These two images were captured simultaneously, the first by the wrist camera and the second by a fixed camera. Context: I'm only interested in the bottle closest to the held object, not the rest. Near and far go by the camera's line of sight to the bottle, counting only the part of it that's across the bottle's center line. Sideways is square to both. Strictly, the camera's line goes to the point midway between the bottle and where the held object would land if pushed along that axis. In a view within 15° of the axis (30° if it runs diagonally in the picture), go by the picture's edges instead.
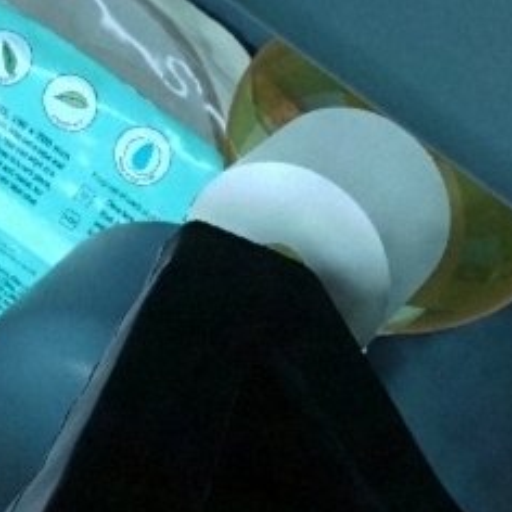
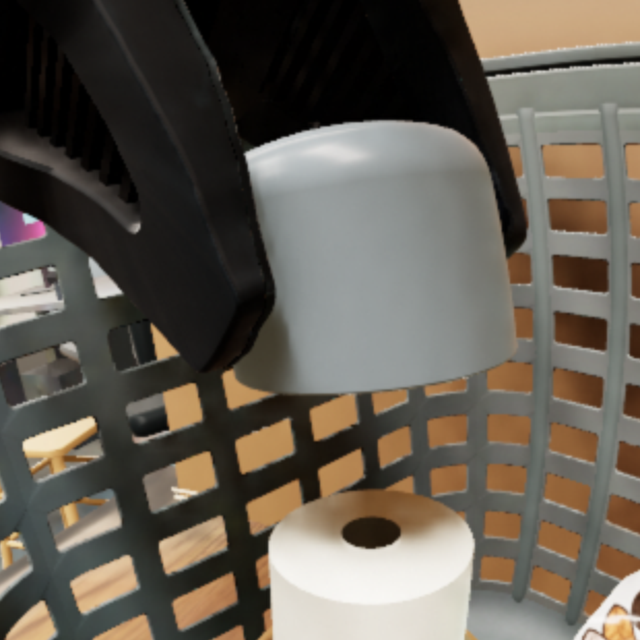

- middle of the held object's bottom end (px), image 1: (181, 365)
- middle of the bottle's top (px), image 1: (277, 274)
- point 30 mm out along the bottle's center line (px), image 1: (156, 386)
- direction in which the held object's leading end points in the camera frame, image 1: [0.42, -0.46, 0.78]
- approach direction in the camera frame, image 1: [0.48, -0.41, 0.78]
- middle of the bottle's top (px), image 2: (371, 531)
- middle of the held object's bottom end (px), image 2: (375, 355)
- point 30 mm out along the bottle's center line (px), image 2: (359, 297)
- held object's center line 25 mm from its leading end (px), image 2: (334, 141)
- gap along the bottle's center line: 22.8 mm
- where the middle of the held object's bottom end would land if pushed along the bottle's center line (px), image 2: (380, 527)
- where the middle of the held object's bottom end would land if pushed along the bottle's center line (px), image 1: (270, 282)

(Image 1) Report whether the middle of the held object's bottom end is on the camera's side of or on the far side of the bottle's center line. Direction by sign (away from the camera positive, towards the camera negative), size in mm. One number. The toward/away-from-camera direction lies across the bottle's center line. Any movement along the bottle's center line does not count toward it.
+1.7

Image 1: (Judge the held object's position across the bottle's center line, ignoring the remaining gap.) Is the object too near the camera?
No

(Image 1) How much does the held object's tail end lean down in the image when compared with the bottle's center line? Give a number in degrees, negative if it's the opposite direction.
+4

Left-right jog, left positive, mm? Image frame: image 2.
1.2 mm

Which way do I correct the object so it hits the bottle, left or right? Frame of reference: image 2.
left
